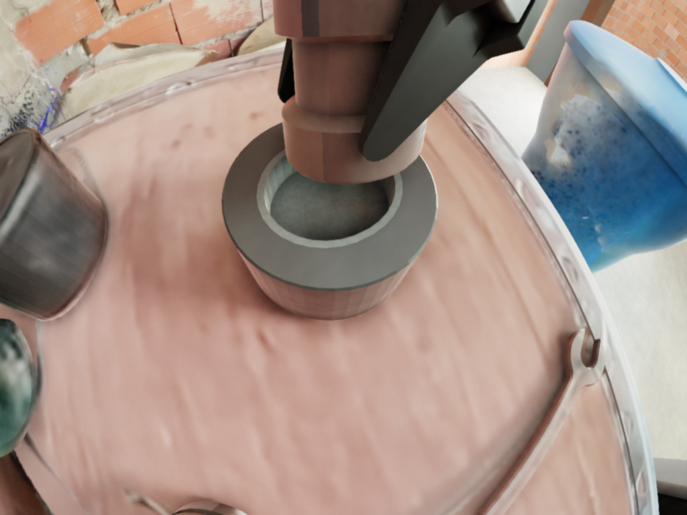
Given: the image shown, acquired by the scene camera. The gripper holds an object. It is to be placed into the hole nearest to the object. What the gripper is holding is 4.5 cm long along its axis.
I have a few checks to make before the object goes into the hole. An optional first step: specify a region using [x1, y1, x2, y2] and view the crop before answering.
[150, 0, 570, 420]
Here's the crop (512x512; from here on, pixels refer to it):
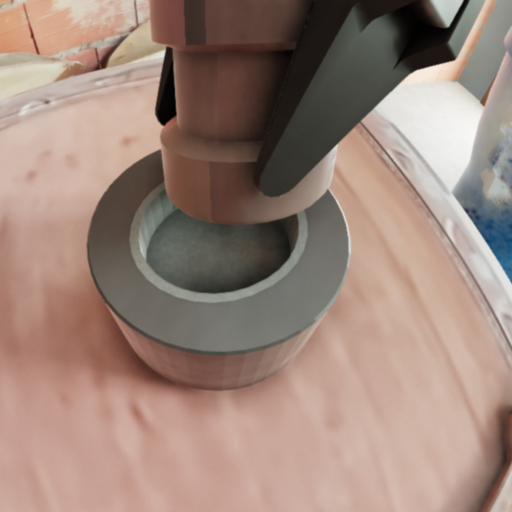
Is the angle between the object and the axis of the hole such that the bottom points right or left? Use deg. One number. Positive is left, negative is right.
-8
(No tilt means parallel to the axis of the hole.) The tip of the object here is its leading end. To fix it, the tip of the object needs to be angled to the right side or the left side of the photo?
It needs to be angled to the left side.
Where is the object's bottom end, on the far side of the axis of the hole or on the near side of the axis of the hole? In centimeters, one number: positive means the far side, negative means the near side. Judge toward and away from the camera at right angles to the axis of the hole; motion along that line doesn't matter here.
+0.44
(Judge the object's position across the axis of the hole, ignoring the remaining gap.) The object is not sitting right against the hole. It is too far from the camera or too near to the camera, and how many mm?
Too far from the camera, by 4.4 mm.
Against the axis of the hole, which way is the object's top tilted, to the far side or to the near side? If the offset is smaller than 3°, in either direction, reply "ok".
far side
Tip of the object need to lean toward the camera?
No
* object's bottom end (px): (249, 178)
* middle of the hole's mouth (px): (219, 223)
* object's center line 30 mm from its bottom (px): (240, 34)
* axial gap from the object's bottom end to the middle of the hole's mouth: 1.08 cm
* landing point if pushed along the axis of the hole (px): (245, 210)
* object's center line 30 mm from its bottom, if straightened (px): (265, 49)
